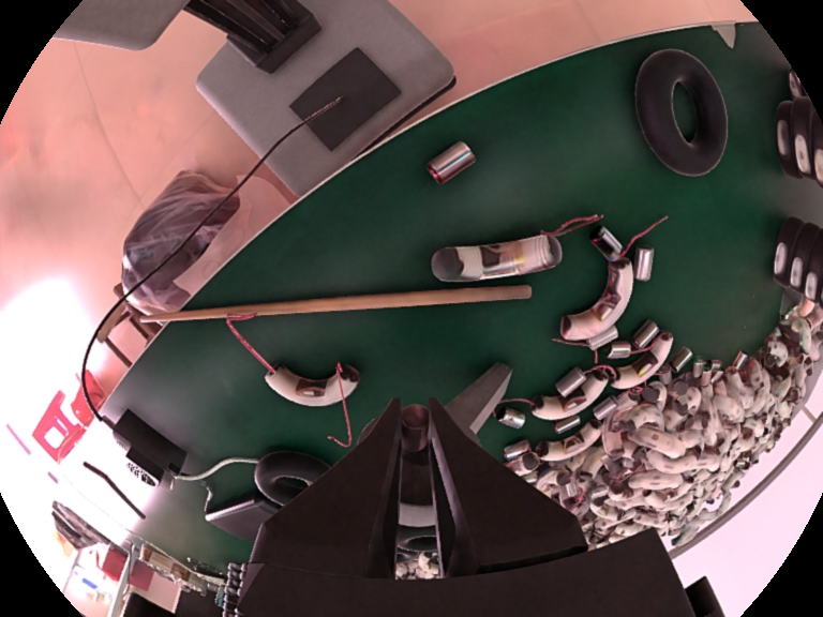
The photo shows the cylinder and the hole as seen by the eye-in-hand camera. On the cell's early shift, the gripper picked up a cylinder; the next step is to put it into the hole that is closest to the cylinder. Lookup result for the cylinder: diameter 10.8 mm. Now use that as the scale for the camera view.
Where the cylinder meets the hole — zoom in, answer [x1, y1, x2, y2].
[360, 400, 470, 510]
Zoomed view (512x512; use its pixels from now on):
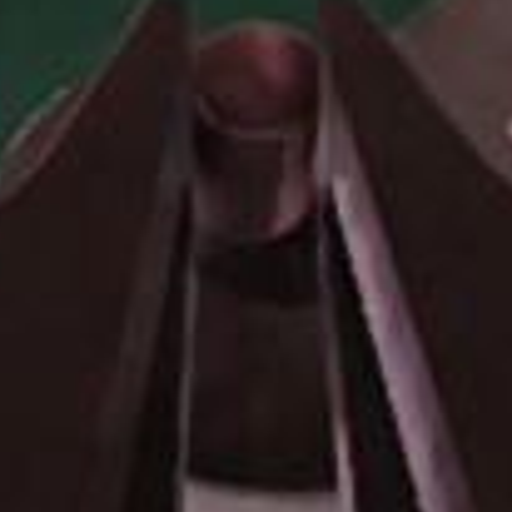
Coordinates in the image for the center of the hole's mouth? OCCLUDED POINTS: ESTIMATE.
(281, 235)
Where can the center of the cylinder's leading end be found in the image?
(247, 191)
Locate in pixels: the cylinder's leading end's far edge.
(255, 140)
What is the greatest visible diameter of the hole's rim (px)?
176 px
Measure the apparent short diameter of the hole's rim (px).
136 px
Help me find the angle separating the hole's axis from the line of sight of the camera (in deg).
37 degrees
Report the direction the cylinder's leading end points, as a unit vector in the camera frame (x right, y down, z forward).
[-0.05, 0.81, 0.58]
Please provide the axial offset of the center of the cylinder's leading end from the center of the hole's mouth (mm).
3.3 mm
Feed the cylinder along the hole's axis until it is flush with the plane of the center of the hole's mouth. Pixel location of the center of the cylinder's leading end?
(244, 213)
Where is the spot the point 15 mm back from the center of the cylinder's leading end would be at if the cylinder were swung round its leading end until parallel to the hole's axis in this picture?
(262, 78)
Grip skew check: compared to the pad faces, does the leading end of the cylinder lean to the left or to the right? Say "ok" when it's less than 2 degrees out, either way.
left
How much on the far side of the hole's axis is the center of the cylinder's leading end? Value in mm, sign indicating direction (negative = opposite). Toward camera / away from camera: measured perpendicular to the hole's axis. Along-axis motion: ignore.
2.0
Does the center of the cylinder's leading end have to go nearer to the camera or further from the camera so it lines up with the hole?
nearer
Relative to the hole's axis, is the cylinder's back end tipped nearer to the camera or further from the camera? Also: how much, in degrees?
nearer, 8 degrees
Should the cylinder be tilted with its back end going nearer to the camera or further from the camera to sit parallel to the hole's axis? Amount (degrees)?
further, 8 degrees
